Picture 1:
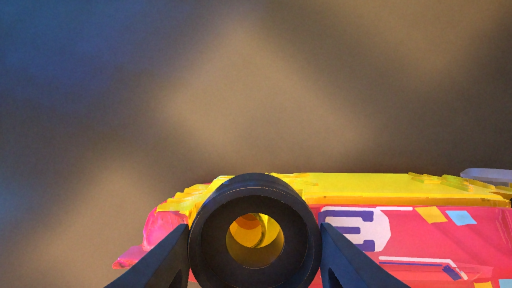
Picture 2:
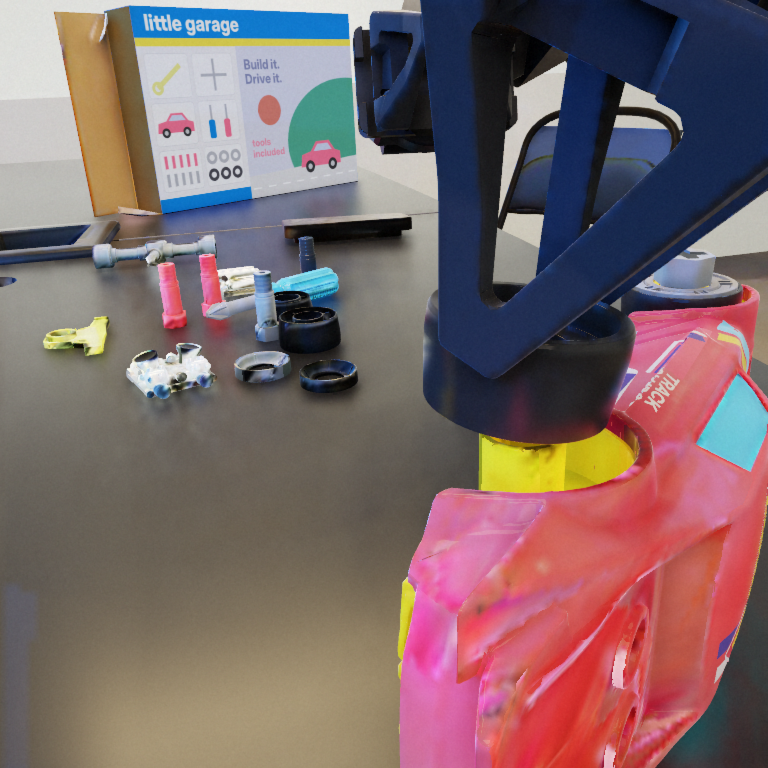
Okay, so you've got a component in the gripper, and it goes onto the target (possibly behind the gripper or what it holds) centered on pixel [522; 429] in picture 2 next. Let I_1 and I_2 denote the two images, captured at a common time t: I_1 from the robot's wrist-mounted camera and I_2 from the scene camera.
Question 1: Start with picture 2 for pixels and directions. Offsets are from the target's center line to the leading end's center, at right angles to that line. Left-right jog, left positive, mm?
-2.2 mm

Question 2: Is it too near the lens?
No

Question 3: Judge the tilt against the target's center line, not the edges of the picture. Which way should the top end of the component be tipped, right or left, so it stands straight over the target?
It should be tipped left.
